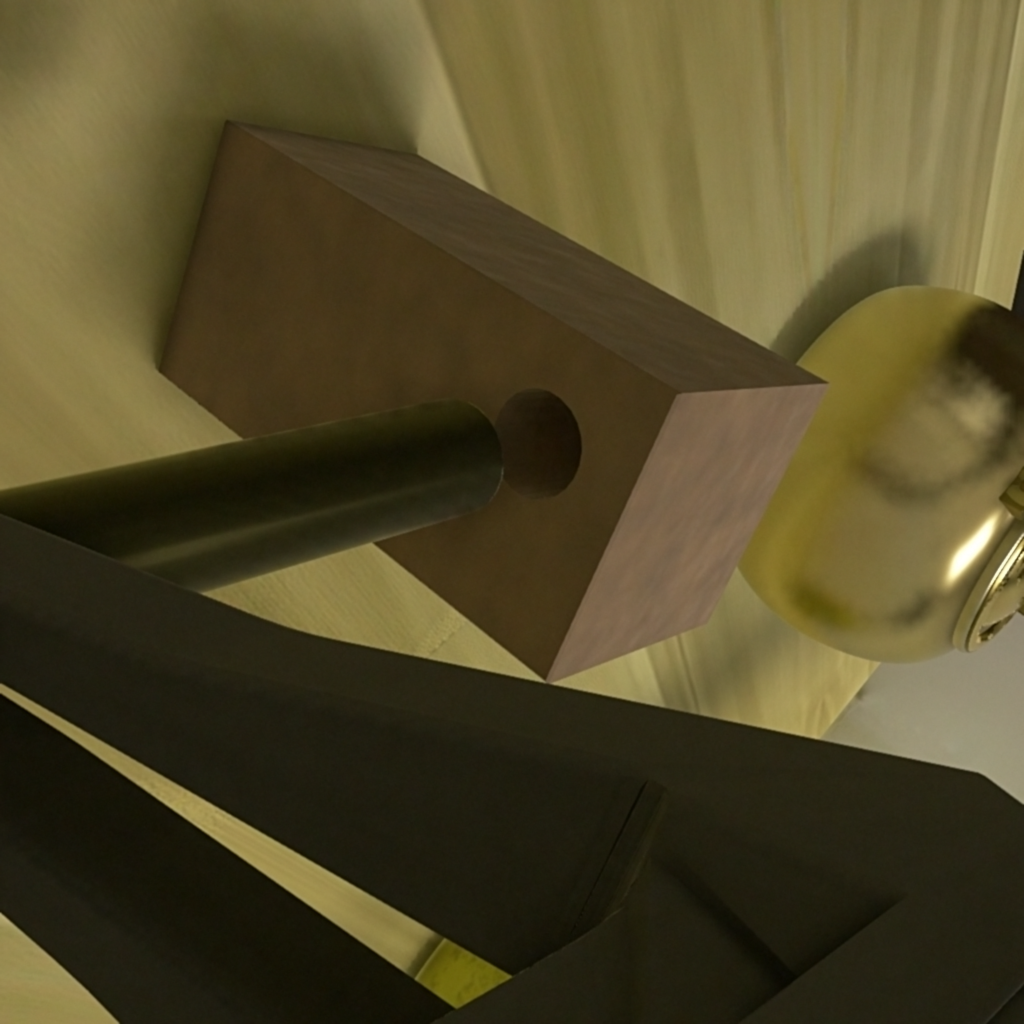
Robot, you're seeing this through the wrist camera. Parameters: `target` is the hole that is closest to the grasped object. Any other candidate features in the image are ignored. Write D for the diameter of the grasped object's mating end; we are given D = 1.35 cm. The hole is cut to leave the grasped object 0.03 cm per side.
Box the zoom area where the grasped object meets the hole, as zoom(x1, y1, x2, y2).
zoom(190, 160, 780, 750)
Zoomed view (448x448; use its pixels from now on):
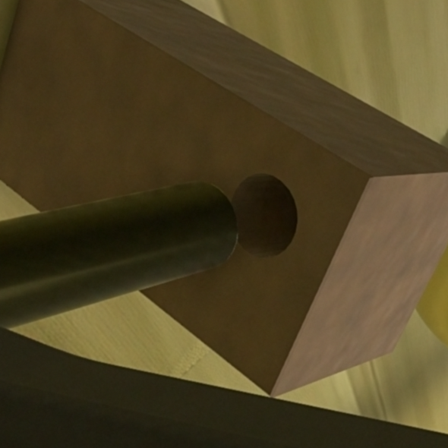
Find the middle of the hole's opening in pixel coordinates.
[262, 215]
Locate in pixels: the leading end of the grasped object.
[204, 224]
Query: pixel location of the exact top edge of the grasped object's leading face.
[196, 180]
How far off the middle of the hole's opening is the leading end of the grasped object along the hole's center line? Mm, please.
17 mm
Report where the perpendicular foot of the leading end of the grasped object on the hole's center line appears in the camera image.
[196, 223]
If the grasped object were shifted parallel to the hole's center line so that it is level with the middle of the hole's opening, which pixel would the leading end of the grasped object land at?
[270, 216]
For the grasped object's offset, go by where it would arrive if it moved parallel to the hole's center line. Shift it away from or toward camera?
Away
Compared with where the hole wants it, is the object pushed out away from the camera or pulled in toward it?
Pulled in
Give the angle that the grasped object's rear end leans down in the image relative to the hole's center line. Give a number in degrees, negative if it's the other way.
+6
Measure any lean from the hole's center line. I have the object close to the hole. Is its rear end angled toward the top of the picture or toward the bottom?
Bottom
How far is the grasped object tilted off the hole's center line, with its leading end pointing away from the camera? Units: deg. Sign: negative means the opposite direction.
+1
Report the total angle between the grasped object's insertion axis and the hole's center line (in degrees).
6°
